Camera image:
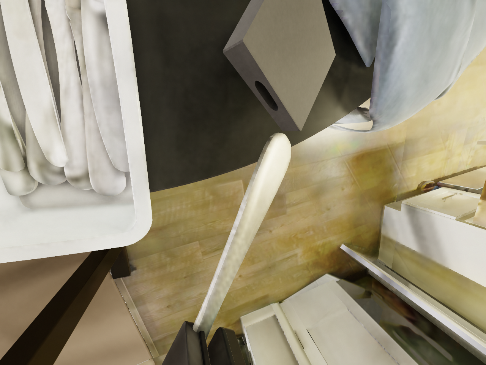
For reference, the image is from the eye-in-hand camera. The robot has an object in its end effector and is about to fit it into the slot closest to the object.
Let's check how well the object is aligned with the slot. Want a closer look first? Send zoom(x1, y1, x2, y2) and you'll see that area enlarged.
zoom(160, 40, 430, 310)
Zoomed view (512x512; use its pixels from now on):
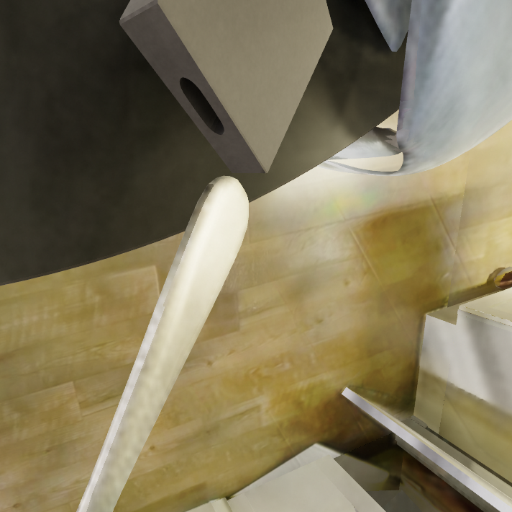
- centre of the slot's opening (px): (203,108)
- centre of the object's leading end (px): (238,184)
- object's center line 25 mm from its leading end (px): (201,268)
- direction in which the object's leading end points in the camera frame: [0.42, -0.88, 0.22]
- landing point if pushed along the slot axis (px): (266,125)
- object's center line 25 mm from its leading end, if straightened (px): (198,270)
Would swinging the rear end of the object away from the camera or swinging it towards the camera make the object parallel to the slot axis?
away
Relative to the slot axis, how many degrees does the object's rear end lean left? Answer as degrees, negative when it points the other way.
0
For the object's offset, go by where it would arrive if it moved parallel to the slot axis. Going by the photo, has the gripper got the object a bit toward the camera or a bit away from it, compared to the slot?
A bit toward the camera, 4.9 mm.
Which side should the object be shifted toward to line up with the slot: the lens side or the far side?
the far side
